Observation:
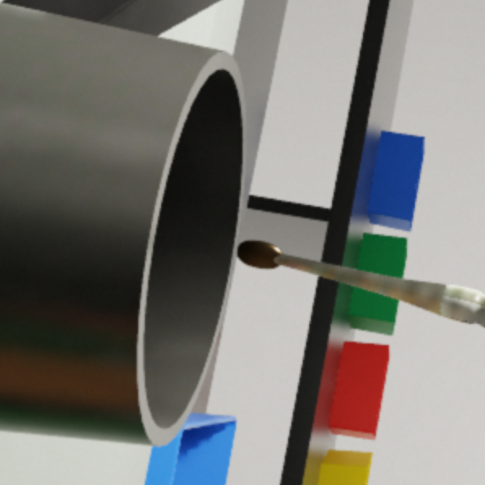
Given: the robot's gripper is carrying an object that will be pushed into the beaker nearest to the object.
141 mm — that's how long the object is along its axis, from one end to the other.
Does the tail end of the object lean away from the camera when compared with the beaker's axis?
no
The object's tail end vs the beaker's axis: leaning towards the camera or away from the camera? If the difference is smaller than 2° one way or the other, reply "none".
towards
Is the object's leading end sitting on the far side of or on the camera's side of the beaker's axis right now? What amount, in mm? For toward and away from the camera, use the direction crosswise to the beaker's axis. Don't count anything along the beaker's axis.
far side, 0.5 mm
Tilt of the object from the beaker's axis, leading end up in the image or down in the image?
up
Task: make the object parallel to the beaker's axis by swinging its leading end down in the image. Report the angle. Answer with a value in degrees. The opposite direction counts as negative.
5
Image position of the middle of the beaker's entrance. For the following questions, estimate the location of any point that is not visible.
(198, 249)
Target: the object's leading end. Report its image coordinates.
(237, 249)
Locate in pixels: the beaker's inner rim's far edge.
(232, 254)
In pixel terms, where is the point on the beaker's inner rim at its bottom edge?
(168, 429)
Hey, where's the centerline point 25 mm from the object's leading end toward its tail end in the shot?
(449, 302)
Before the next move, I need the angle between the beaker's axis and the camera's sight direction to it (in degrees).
79°
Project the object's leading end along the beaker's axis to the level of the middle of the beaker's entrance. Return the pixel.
(200, 243)
